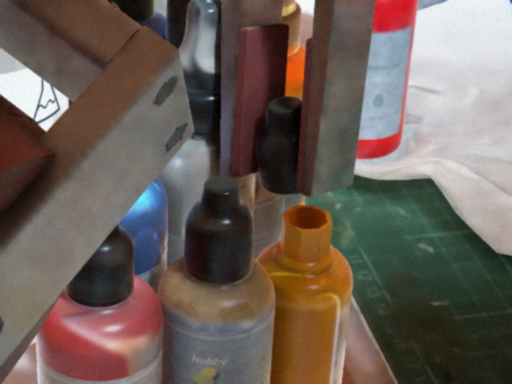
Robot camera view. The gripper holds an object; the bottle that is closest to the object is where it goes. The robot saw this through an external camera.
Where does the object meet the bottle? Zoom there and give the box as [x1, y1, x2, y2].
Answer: [190, 70, 420, 300]
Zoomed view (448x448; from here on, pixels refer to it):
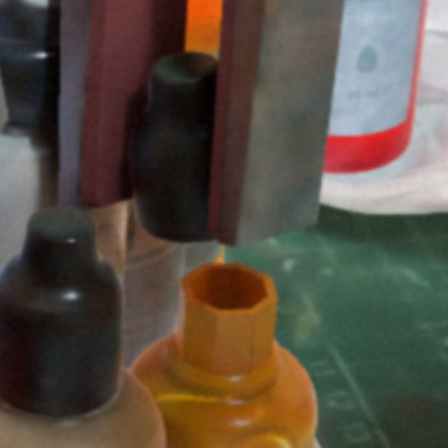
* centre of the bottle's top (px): (228, 288)
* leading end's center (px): (199, 212)
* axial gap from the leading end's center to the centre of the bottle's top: 11 mm
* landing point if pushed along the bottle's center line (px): (194, 275)
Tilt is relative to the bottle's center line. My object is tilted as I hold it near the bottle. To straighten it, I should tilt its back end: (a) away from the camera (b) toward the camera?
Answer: b
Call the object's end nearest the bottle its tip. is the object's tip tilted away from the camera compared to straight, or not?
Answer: no
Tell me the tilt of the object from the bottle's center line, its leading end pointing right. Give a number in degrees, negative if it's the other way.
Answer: +9.6
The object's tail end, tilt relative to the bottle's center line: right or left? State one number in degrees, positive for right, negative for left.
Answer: -9.6
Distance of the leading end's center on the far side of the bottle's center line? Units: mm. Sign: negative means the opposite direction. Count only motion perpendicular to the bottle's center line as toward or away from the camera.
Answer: +3
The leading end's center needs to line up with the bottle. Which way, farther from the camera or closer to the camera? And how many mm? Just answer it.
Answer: closer, 3 mm
